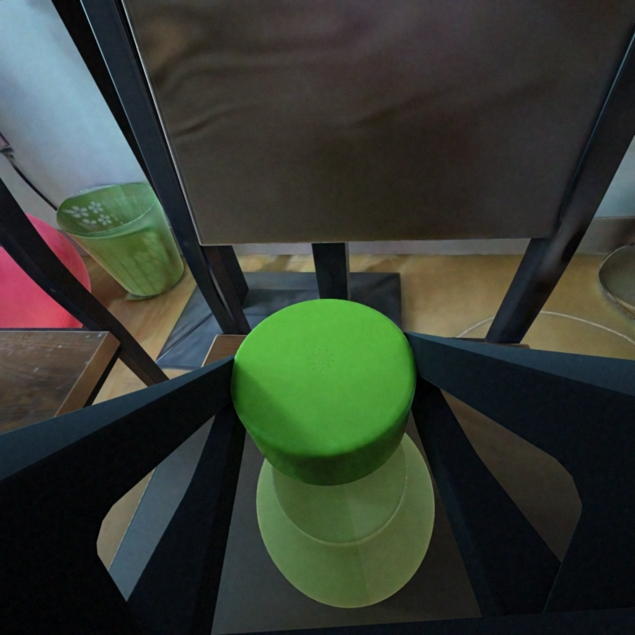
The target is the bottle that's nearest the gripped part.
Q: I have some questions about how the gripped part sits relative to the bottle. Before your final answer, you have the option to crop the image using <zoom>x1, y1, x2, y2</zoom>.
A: <zoom>180, 230, 500, 550</zoom>
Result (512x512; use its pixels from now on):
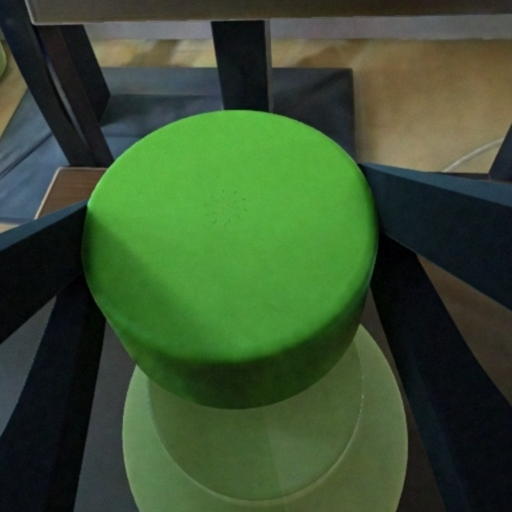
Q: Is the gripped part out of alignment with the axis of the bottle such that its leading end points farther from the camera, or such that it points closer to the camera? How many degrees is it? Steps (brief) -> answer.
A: If it were straight, the gripped part would be seen about 26° from end-on
It's seen about 29° from end-on
Its rear end leans 29 - 26 = 3° farther from the camera, so its leading end points closer to the camera
Answer: closer, 3°
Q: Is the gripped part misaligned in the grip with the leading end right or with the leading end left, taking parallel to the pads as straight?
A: right
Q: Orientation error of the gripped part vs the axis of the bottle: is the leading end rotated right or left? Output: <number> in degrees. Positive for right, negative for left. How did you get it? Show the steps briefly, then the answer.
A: Leading end at (236, 274)
20 mm back along its center line: (226, 214)
If it were straight, that would be at (225, 219)
The difference has a component of 1.7 px right
At about 6.1 px/mm, that's 1.7 / 6.1 = 0.3 mm
Its rear end leans asin(0.3 / 20) = 1° that way, so its leading end points left
Answer: -1
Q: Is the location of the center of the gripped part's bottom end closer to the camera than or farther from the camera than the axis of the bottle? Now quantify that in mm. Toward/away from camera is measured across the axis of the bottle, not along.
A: farther, 14.2 mm
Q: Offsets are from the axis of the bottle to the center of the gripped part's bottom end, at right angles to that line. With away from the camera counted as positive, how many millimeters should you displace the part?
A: -14.2 mm
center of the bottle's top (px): (251, 367)
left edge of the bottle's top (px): (144, 389)
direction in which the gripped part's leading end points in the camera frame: [0.10, 0.69, 0.72]
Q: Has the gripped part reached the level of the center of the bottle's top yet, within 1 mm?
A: no
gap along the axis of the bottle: 10.4 mm
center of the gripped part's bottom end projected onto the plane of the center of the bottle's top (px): (240, 296)
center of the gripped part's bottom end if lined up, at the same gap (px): (247, 348)
